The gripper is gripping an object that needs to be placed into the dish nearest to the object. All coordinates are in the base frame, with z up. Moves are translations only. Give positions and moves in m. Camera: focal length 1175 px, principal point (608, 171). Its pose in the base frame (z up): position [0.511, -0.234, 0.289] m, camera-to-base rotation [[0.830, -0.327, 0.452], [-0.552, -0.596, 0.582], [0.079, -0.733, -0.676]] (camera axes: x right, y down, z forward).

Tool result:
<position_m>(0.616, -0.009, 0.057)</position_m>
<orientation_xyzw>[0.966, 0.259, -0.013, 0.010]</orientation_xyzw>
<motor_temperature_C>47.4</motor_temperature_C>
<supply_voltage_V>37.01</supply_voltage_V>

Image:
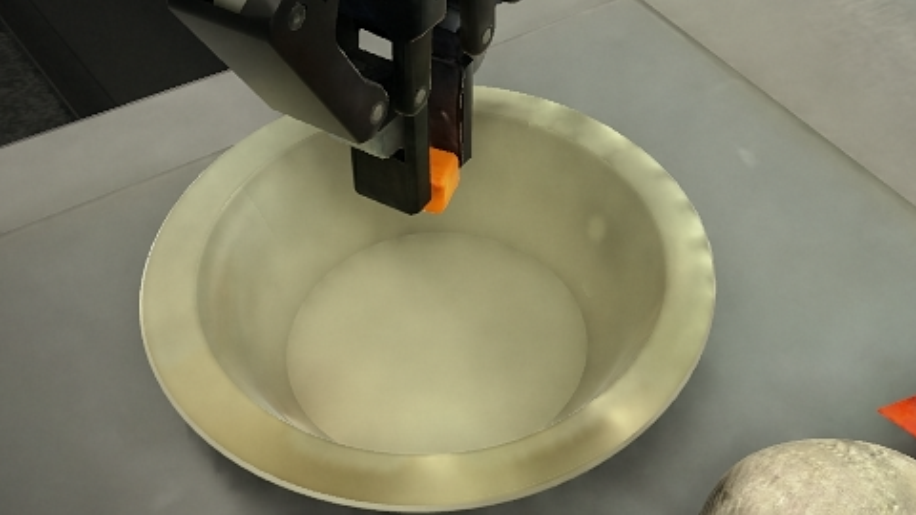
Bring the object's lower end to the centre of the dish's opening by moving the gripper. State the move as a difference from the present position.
(-0.004, -0.017, -0.009)
